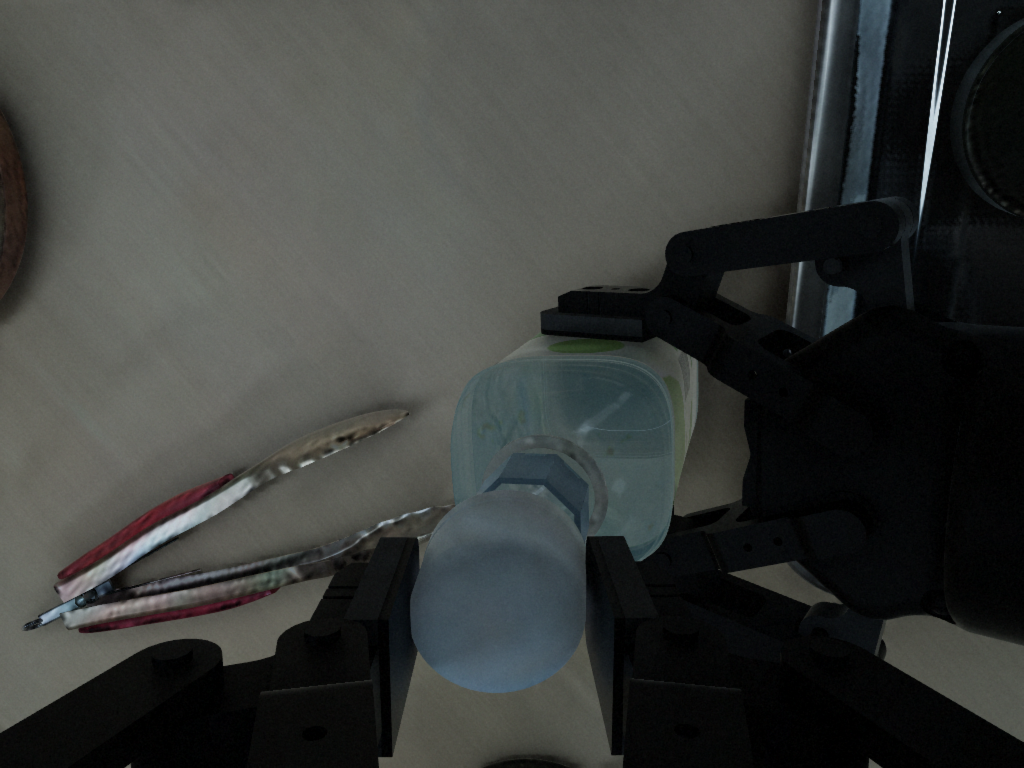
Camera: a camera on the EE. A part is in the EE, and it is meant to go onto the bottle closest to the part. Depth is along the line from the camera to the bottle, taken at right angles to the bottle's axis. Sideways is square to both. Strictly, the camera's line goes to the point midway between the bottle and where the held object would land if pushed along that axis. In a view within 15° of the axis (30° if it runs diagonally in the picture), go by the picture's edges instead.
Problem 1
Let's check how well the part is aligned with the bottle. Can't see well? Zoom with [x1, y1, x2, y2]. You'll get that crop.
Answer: [340, 380, 690, 730]
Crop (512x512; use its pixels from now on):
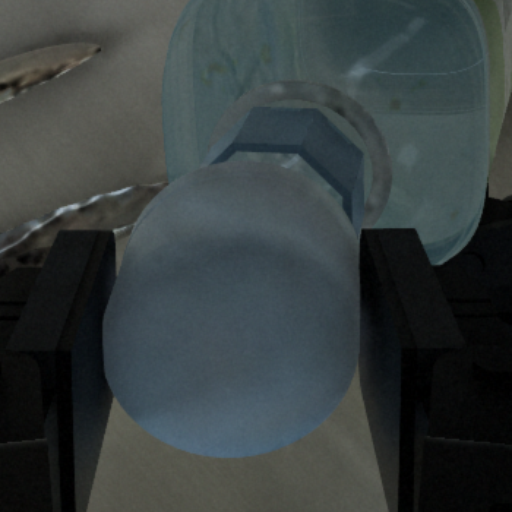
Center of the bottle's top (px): (270, 222)
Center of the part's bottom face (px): (243, 267)
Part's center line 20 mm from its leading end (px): (243, 352)
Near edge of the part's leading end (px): (285, 166)
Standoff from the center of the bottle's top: 21.8 mm
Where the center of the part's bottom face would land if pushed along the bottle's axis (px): (271, 202)
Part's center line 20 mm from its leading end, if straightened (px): (209, 344)
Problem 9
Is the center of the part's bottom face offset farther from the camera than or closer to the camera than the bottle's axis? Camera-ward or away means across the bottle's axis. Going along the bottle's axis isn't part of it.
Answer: Closer
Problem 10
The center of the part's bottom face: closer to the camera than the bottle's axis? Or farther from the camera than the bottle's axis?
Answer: Closer
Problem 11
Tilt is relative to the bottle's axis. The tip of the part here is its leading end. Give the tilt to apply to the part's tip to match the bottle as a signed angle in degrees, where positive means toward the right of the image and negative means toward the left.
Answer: +12°
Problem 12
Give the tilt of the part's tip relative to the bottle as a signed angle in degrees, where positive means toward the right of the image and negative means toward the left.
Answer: -12°
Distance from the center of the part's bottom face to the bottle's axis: 3.3 mm
